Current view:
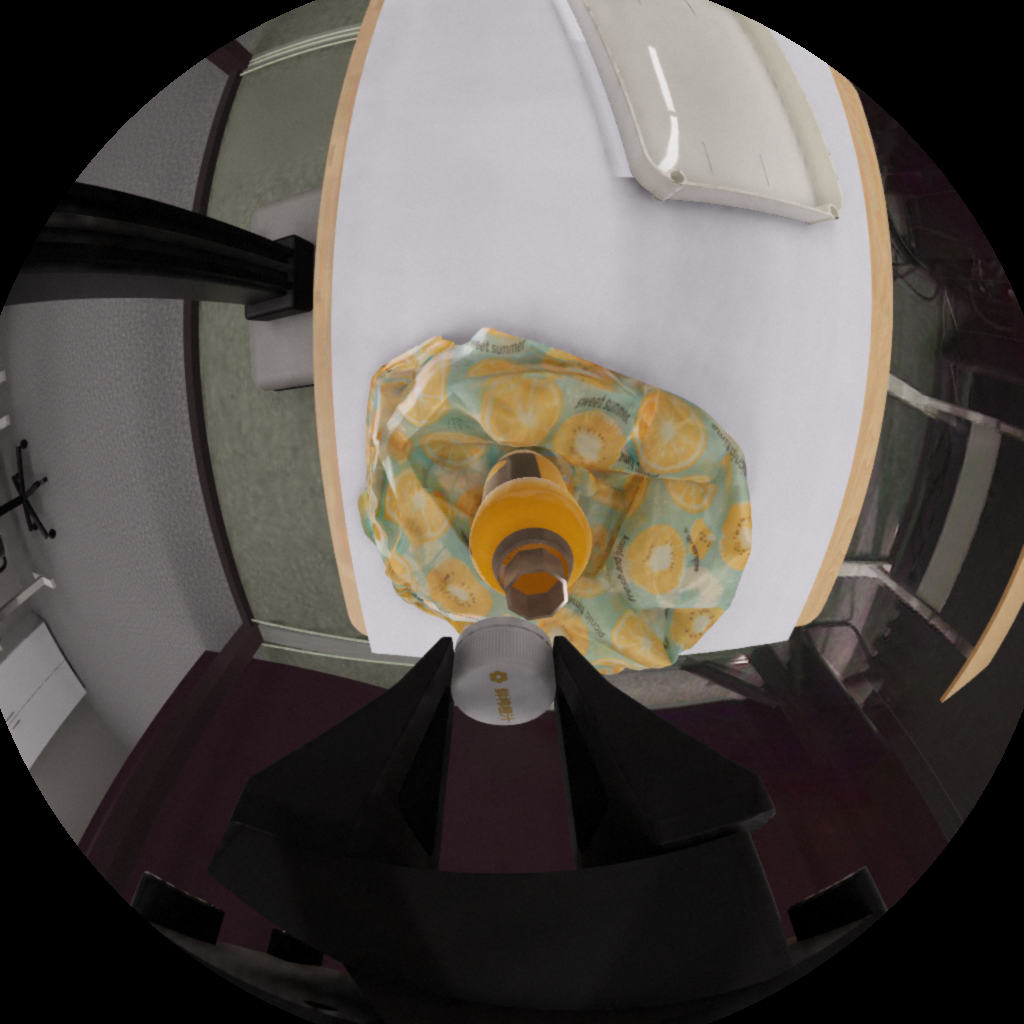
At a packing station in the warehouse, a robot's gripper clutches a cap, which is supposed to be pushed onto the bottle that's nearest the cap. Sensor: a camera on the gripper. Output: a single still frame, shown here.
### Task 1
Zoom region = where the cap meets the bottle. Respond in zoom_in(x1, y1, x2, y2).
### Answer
zoom_in(430, 550, 630, 750)
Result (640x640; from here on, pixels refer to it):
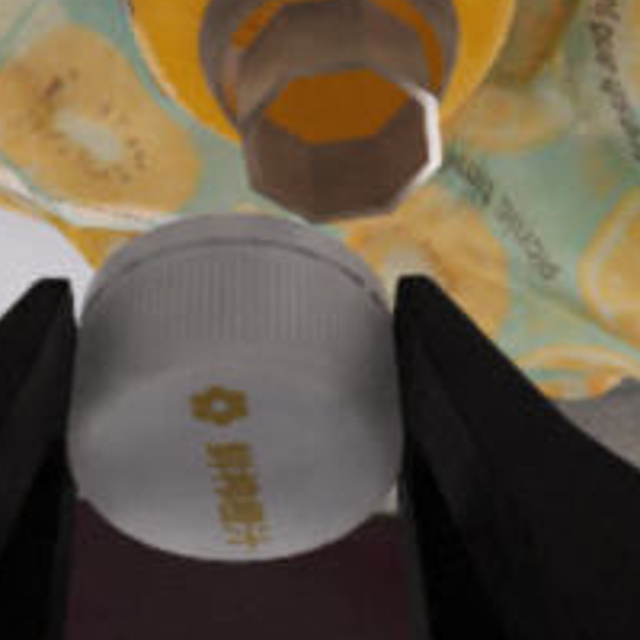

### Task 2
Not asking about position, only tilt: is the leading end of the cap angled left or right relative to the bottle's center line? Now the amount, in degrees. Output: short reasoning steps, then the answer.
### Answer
Leading end at (236, 327)
10 mm back along its center line: (235, 400)
If it were straight, that would be at (235, 399)
The difference has a component of 0.5 px left
At about 10.67 px/mm, that's 0.5 / 10.67 = 0.0 mm
Its rear end leans asin(0.0 / 10) = 0° that way
Final answer: 0 degrees

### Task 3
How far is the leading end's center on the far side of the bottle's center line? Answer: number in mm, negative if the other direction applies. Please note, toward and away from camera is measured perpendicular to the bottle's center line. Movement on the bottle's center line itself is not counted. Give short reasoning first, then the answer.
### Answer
Leading end at (236, 327), bottle at (341, 145)
Gap along the axis ≈ 32.1 mm
Pushed straight on, it lands at (238, 144)
Its miss has a component of 5.8 px to the near side
Scale that way ≈ 6.62 px/mm
Offset = 5.8 / 6.62 = 0.9 mm
Final answer: -0.9
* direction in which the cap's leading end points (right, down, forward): [-0.01, -0.40, 0.92]
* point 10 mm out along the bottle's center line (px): (347, 195)
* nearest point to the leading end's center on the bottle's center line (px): (362, 327)
